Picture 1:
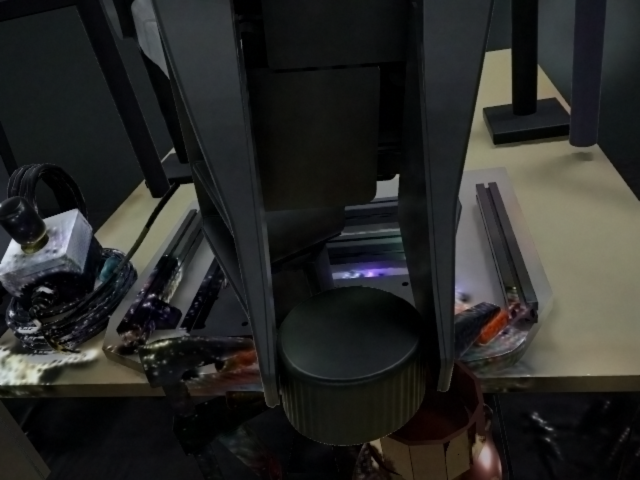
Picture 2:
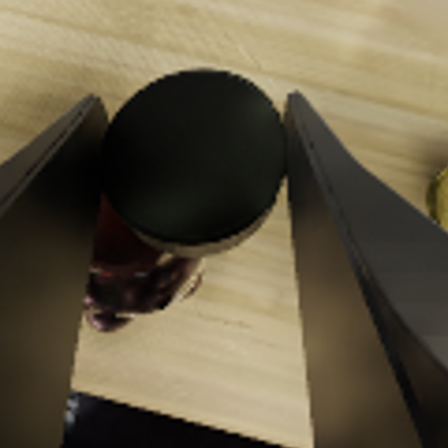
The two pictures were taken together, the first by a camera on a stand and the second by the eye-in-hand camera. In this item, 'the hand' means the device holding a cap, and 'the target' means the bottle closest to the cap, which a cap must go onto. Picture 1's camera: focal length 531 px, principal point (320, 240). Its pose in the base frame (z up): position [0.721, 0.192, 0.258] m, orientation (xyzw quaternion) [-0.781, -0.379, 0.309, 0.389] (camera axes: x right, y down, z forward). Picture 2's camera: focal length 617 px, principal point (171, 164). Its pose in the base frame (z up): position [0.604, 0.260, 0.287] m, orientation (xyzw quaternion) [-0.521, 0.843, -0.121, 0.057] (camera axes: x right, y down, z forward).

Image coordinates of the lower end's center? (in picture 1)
(355, 390)
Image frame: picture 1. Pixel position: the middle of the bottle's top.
(421, 394)
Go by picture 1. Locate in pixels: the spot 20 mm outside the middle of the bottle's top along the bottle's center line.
(414, 342)
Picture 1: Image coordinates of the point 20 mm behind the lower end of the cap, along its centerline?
(352, 330)
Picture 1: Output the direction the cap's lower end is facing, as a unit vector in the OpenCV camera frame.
[0.06, 0.87, 0.48]
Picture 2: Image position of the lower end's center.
(195, 171)
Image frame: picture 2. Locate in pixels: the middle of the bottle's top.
(118, 201)
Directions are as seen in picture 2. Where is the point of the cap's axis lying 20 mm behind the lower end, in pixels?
(189, 148)
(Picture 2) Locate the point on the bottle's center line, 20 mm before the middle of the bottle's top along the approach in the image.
(113, 181)
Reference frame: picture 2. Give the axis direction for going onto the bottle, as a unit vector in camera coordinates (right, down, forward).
[-0.03, 0.26, 0.96]
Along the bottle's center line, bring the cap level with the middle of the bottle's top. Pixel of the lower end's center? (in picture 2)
(192, 183)
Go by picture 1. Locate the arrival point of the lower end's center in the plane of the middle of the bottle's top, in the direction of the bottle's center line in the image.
(361, 420)
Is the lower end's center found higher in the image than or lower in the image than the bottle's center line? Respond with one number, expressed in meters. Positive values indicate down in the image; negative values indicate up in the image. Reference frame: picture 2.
-0.0044
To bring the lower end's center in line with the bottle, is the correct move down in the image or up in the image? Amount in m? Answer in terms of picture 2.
Down, 0.0044 m
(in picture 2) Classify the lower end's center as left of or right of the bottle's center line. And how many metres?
Right, 0.0180 m
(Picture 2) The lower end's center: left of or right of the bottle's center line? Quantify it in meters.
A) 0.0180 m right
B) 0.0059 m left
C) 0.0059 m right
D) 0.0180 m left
A
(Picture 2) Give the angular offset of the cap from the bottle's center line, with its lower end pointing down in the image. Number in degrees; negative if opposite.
-1
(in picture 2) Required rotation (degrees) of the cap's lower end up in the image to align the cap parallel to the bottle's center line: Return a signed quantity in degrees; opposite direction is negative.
-1
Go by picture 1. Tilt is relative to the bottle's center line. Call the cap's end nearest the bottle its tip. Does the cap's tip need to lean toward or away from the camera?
It needs to lean away from the camera.
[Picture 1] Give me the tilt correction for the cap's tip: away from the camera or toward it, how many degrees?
Away from the camera, 2°
